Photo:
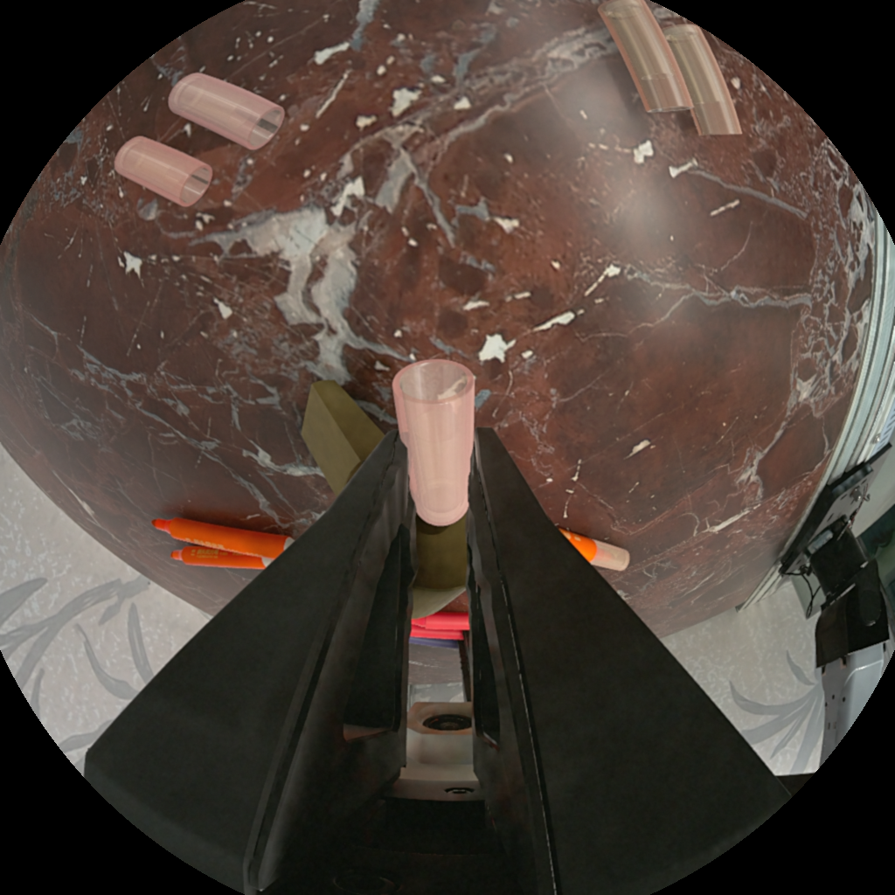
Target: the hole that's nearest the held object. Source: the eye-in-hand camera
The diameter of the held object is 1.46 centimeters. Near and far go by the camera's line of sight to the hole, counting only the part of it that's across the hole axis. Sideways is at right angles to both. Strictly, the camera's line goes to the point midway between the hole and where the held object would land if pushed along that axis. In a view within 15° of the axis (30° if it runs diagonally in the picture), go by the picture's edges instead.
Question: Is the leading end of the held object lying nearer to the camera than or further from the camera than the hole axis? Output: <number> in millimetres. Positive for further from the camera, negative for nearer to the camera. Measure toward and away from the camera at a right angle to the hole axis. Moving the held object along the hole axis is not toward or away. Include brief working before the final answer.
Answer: Leading end at (441, 501), hole at (426, 510)
Gap along the axis ≈ 9.5 mm
Pushed straight in, it lands at (427, 521)
Its miss has a component of 8.3 px nearer to the camera
Scale that way ≈ 2.78 px/mm
Offset = 8.3 / 2.78 = 3.0 mm
Answer: -3.0
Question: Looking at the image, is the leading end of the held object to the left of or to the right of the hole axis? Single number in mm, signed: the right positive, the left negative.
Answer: 1.8
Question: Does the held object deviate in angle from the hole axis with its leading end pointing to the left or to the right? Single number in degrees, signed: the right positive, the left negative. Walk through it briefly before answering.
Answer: Leading end at (441, 501)
30 mm back along its center line: (434, 405)
If it were straight, that would be at (504, 412)
The difference has a component of 60.4 px to the left
At about 5.29 px/mm, that's 60.4 / 5.29 = 11.4 mm
Its tail end leans asin(11.4 / 30) = 22° that way, so its leading end points to the right
Answer: 22
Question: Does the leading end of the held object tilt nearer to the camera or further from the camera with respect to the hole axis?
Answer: further
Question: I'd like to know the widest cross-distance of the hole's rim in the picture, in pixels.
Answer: 55
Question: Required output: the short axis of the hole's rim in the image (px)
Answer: 41
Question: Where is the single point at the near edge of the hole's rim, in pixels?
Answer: (413, 528)
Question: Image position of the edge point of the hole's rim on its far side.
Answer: (438, 494)
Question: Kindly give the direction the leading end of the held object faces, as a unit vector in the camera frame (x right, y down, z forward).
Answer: [0.03, 0.70, 0.71]
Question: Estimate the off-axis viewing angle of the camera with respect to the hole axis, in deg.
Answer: 41
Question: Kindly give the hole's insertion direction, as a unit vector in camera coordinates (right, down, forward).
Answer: [-0.42, 0.67, 0.61]
